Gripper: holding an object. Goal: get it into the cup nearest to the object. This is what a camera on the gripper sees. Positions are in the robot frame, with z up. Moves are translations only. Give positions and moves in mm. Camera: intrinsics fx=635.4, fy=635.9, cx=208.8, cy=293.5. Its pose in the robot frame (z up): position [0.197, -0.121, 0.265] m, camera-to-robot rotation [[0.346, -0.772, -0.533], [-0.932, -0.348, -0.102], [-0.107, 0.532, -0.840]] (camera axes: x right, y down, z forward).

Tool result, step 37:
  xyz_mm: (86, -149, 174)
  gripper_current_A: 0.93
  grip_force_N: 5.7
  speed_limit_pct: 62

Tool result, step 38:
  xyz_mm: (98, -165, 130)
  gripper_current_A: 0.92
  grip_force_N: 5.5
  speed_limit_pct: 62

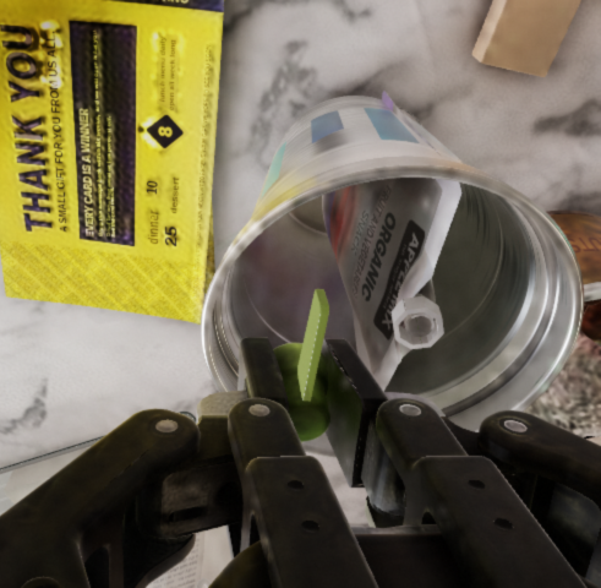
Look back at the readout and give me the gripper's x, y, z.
(98, -165, 130)
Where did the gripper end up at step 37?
(86, -149, 174)
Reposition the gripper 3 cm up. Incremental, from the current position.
(0, 0, 30)
